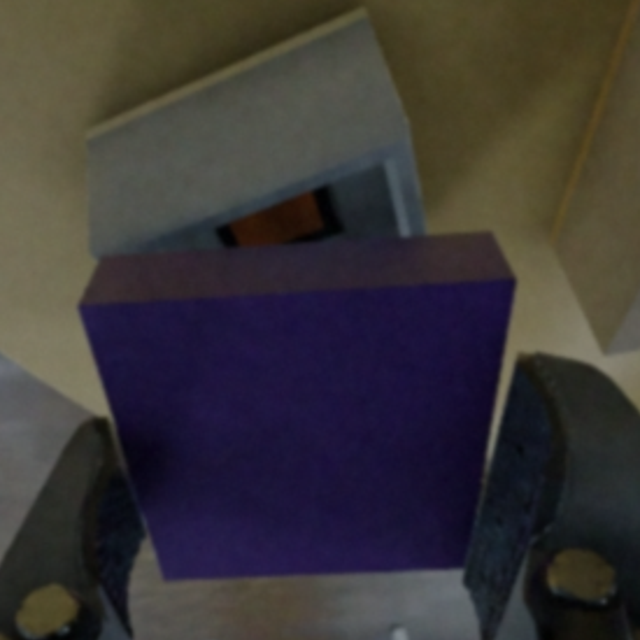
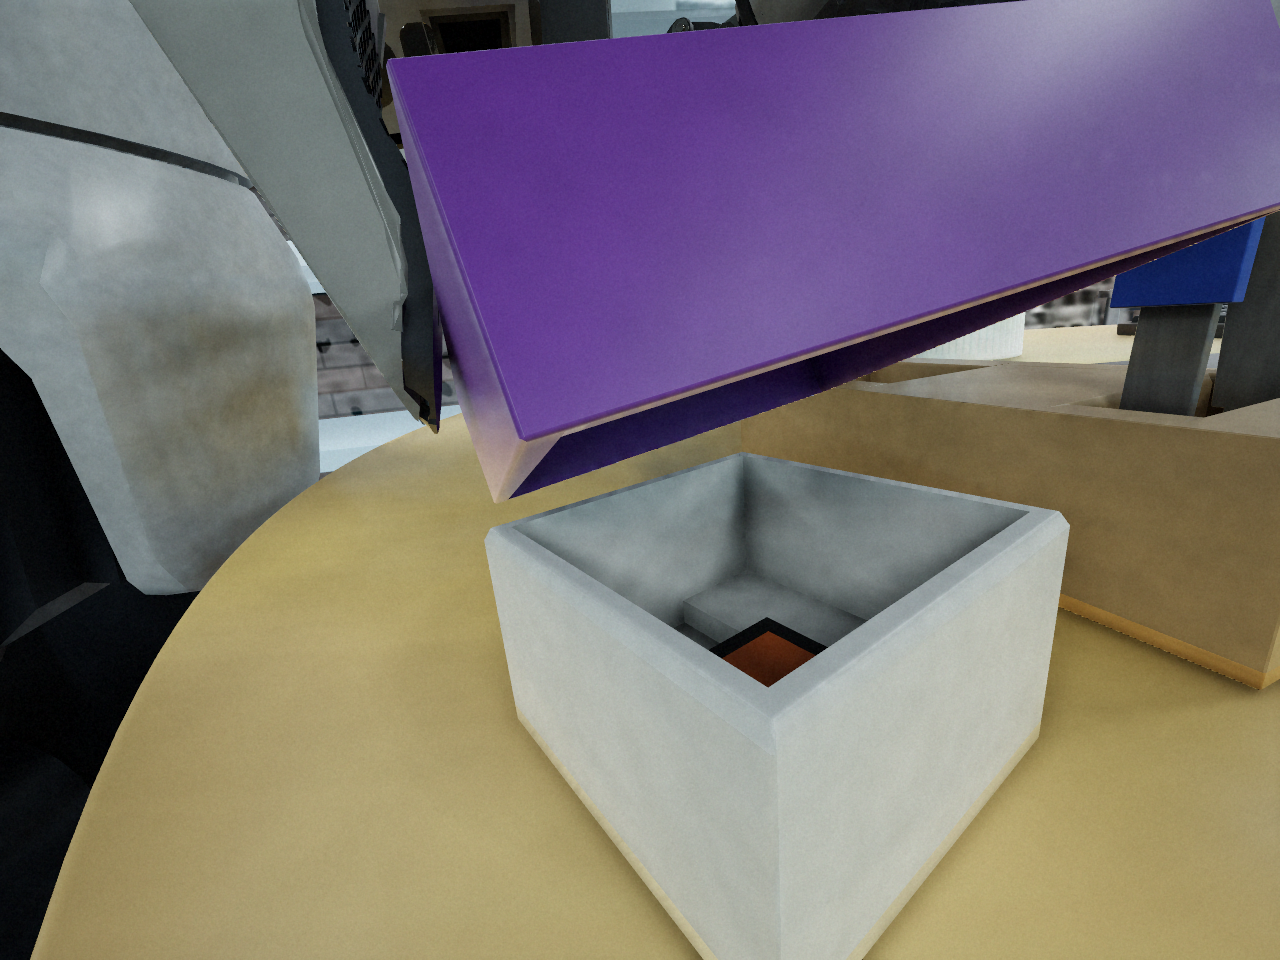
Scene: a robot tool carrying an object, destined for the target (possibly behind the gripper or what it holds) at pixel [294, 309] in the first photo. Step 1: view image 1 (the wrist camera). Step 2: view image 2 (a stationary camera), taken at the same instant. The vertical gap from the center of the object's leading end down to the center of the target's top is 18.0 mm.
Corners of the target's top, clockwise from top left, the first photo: (90, 260), (410, 132), (449, 346), (221, 421)
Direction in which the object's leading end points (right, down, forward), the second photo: [0.33, 0.94, 0.01]
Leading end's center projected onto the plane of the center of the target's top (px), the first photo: (290, 335)

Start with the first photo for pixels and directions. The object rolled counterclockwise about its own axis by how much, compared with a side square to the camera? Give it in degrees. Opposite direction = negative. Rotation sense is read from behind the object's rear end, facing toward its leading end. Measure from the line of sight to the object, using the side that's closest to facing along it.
3
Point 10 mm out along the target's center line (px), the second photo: (747, 451)

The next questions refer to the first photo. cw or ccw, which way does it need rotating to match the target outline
ccw

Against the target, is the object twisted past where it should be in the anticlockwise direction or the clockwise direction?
clockwise
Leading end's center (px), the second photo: (770, 401)
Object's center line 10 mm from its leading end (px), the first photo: (305, 434)
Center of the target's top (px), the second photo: (749, 519)

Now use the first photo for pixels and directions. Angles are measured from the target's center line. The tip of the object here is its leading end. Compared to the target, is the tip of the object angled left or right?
Right.
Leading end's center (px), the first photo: (304, 403)
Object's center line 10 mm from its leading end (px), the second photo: (742, 321)

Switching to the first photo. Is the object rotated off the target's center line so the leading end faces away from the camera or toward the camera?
Away

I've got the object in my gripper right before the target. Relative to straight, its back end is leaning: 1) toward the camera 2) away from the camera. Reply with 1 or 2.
1
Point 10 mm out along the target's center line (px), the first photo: (302, 347)
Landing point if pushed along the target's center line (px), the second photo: (773, 539)

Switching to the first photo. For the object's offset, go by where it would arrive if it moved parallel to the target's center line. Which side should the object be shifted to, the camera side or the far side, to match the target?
The camera side, 7.4 mm.

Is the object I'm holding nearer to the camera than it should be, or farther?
It's farther than it should be.

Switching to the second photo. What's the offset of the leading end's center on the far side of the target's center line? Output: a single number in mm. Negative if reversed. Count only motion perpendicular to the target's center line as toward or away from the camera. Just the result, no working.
-7.0

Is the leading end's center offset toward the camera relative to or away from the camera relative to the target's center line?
Toward
